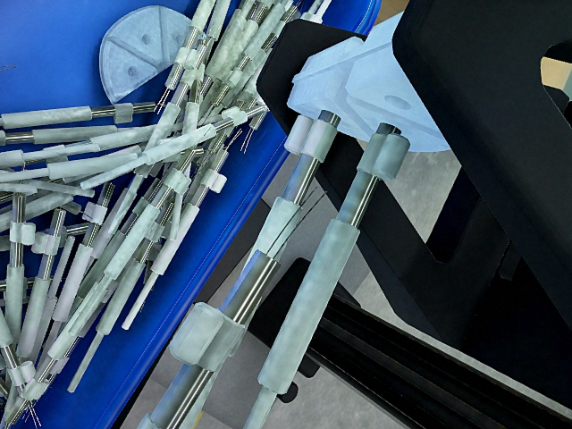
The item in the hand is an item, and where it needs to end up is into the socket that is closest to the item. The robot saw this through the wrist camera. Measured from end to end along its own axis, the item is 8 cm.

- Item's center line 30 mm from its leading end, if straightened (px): (211, 425)
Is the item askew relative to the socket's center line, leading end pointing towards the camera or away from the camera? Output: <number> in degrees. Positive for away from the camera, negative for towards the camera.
1
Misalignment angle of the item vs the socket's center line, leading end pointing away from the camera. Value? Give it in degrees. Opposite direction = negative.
1
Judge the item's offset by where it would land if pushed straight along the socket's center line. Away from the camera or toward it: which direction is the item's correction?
Away from the camera.
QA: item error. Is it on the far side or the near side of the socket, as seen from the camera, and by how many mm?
Near side, 4.7 mm
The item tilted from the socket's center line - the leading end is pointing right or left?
Right
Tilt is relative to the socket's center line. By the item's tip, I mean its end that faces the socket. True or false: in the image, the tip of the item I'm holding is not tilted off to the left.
True
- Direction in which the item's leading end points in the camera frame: [0.54, -0.84, 0.07]
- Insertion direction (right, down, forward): [0.42, -0.90, 0.06]
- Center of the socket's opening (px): (398, 100)
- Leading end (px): (321, 188)
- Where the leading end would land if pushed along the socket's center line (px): (374, 74)
